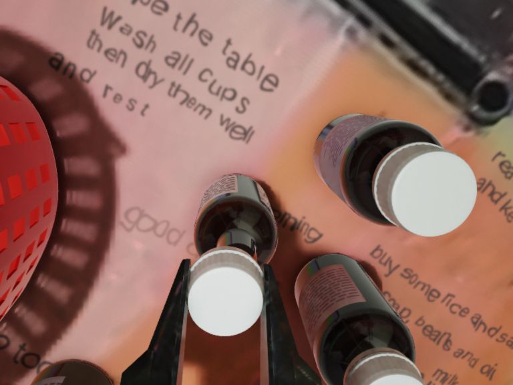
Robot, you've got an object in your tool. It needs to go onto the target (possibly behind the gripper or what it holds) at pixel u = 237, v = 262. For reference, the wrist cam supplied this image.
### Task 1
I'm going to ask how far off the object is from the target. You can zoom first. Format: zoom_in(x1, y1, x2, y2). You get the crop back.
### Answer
zoom_in(160, 180, 330, 350)
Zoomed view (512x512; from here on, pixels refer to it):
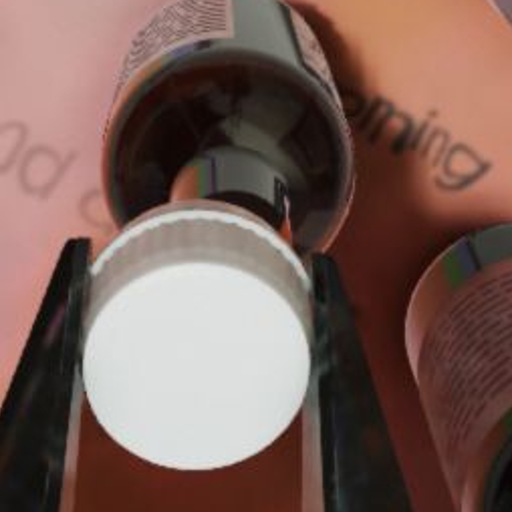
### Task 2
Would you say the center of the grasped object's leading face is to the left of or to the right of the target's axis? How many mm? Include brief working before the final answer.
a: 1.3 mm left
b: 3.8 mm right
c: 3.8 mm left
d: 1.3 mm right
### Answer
Leading end at (197, 297), target at (231, 247)
Gap along the axis ≈ 25.2 mm
Pushed straight on, it lands at (199, 210)
Its miss has a component of 32.0 px left
Scale that way ≈ 8.46 px/mm
Offset = 32.0 / 8.46 = 3.8 mm
So: c
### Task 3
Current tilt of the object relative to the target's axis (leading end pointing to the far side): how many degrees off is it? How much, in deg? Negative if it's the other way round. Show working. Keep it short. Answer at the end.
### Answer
If it were straight, the object would be seen about 24° from end-on
It's seen about 24° from end-on
Its back end leans 24 - 24 = 0°
So: 0
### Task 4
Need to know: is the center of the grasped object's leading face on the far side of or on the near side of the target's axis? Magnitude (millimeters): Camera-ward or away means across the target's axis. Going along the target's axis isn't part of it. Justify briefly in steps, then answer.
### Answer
Leading end at (197, 297), target at (231, 247)
Gap along the axis ≈ 25.2 mm
Pushed straight on, it lands at (199, 210)
Its miss has a component of 37.4 px to the near side
Scale that way ≈ 7.94 px/mm
Offset = 37.4 / 7.94 = 4.7 mm
So: 4.7 mm to the near side
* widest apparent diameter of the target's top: 121 px
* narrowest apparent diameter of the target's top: 112 px
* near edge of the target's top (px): (231, 189)
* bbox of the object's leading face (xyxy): [89, 197, 304, 394]
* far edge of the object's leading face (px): (198, 395)
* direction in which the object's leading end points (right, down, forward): [-0.06, -0.23, 0.97]
